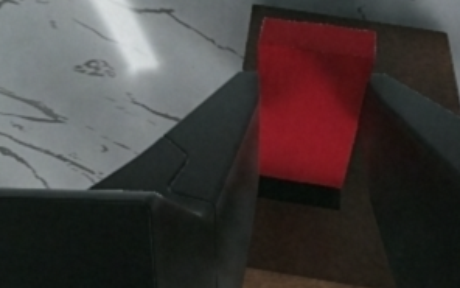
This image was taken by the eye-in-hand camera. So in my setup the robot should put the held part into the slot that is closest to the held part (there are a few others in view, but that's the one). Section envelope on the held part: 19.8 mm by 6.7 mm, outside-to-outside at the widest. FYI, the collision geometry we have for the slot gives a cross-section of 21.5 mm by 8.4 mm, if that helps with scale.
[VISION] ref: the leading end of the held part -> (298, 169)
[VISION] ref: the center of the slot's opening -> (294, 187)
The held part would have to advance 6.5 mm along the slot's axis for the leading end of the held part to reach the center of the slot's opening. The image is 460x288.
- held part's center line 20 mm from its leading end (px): (306, 117)
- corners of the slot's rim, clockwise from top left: (250, 164), (340, 179), (340, 210), (246, 195)
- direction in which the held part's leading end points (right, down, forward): [0.03, 0.67, 0.74]
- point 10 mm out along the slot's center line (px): (301, 162)
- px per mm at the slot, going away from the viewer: 3.6
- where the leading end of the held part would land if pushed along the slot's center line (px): (294, 185)
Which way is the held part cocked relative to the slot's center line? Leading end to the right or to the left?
right
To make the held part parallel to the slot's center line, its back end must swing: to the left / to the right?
right
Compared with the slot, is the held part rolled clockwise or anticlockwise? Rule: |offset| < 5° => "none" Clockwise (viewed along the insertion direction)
none
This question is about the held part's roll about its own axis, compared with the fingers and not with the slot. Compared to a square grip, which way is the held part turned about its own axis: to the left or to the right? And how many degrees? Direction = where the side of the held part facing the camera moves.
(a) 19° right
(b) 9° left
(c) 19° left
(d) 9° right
b
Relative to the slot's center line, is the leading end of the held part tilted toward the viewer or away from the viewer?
away
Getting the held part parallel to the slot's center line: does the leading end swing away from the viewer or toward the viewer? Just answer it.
toward
